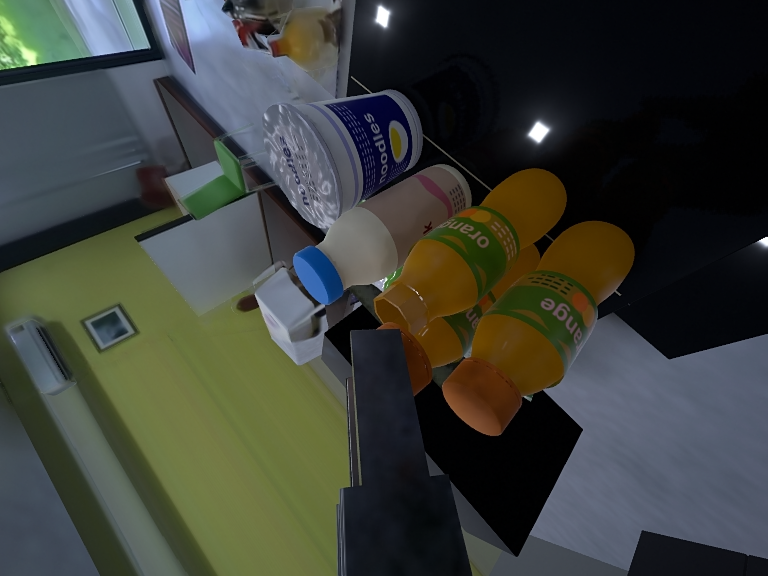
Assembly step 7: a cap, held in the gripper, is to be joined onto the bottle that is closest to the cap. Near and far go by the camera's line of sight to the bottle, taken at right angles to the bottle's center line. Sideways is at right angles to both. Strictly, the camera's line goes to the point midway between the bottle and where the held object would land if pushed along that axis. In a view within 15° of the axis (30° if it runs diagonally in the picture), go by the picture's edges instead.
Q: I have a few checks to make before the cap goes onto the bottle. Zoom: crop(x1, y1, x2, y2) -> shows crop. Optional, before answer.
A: crop(320, 250, 530, 460)
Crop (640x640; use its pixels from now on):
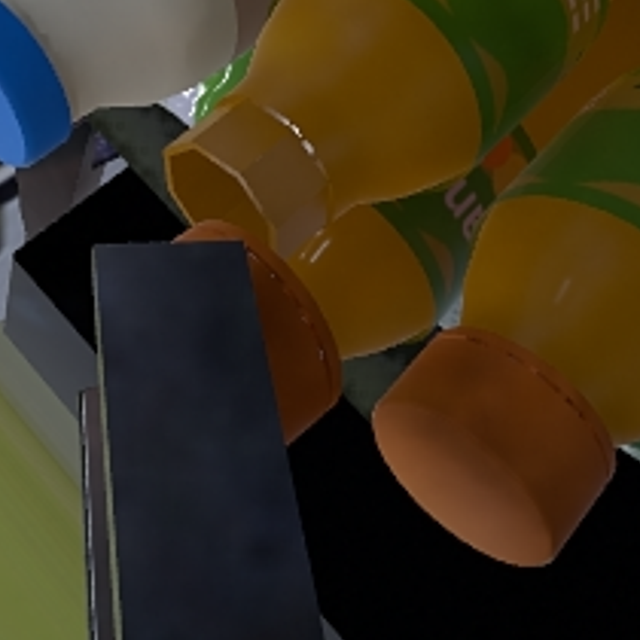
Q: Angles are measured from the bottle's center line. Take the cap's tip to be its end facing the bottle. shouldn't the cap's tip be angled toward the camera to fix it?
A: yes
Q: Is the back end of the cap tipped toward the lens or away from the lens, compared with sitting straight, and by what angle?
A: Toward the lens, 4°
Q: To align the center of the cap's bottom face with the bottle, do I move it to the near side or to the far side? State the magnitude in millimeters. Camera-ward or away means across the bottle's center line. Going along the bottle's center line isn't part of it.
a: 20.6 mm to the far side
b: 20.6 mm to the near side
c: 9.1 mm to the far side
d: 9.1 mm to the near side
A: c
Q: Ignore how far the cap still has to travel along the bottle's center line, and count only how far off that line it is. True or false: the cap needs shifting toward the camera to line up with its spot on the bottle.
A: False
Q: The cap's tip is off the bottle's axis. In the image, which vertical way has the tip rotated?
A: Down
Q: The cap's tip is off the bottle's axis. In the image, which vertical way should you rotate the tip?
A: Up
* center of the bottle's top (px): (218, 208)
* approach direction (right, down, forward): [0.70, -0.53, 0.47]
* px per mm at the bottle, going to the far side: 2.7
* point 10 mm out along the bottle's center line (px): (174, 245)
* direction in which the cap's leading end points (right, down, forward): [0.74, -0.43, 0.51]
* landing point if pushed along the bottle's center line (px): (307, 270)
